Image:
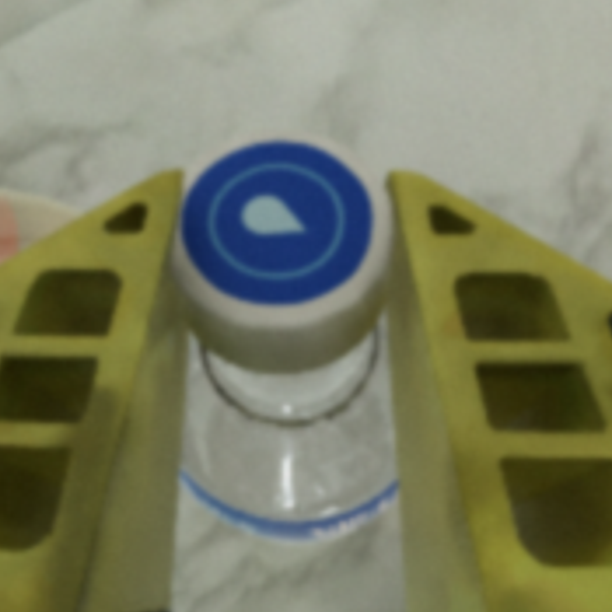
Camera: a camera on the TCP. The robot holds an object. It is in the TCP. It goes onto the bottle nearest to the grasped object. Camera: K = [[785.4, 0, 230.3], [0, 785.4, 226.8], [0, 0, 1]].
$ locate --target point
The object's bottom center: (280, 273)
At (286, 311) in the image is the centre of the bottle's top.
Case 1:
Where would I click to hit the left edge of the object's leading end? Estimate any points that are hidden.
(173, 281)
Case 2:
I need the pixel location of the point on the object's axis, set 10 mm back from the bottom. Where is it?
(277, 239)
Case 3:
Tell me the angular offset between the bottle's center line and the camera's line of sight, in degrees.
17
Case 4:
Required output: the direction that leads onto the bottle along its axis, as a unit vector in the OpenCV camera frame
[0.09, 0.39, 0.92]
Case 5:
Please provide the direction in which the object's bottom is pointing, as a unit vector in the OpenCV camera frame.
[0.09, 0.51, 0.86]
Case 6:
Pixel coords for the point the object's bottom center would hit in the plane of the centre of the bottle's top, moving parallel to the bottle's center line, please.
(282, 294)
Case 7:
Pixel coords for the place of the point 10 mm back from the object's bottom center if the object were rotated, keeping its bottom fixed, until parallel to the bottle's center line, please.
(278, 248)
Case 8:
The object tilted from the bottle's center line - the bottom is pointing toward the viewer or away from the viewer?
Toward
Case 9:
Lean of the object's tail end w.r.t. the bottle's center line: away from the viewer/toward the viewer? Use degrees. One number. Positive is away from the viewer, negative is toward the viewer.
8
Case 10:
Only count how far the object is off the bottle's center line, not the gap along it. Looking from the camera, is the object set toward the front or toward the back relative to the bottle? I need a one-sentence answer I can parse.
It is set toward the back.
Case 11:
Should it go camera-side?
Yes.
